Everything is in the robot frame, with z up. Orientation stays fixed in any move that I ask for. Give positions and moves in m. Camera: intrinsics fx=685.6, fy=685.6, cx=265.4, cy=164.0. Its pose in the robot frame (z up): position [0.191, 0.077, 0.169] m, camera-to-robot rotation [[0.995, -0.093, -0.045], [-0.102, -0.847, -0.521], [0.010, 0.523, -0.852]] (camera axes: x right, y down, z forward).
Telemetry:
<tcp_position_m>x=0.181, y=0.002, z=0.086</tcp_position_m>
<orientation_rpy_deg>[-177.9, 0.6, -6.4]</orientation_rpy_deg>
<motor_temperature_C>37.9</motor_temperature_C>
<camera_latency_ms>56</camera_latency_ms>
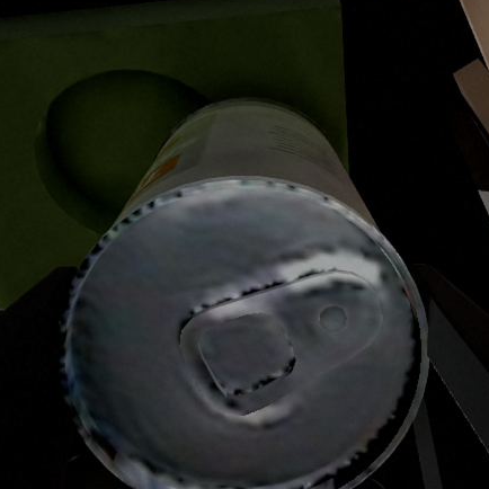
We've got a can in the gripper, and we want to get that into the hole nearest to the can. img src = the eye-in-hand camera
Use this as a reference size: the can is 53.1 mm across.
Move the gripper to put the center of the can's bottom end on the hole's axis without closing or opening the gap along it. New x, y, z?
x=0.151, y=0.010, z=0.086
